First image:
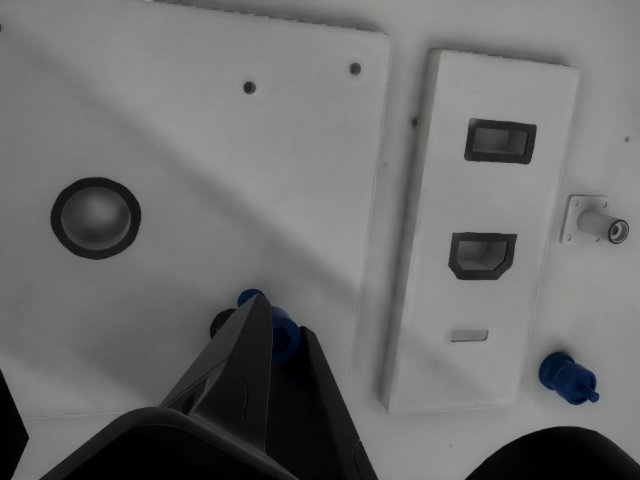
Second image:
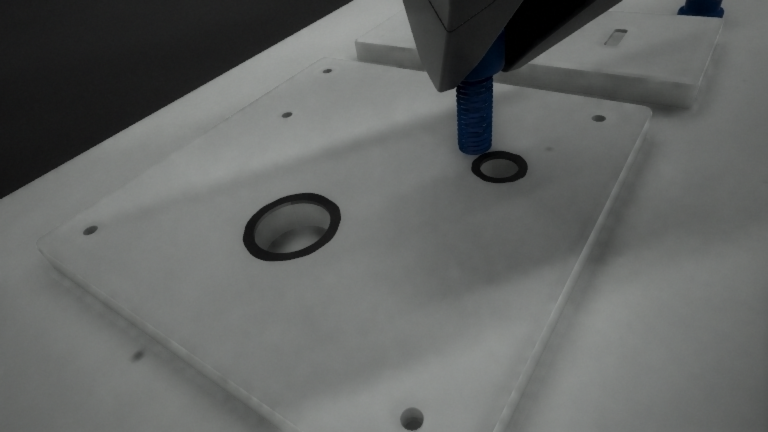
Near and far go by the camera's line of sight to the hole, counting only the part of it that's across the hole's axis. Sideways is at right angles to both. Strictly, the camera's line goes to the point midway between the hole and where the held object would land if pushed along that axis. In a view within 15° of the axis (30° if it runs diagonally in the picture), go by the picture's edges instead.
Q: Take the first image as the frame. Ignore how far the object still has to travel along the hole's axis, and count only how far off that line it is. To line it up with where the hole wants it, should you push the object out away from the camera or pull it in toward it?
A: Push out
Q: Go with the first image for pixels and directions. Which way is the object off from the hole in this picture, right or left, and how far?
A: Right, 9 mm
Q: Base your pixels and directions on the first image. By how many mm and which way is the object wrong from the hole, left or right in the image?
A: 9 mm right
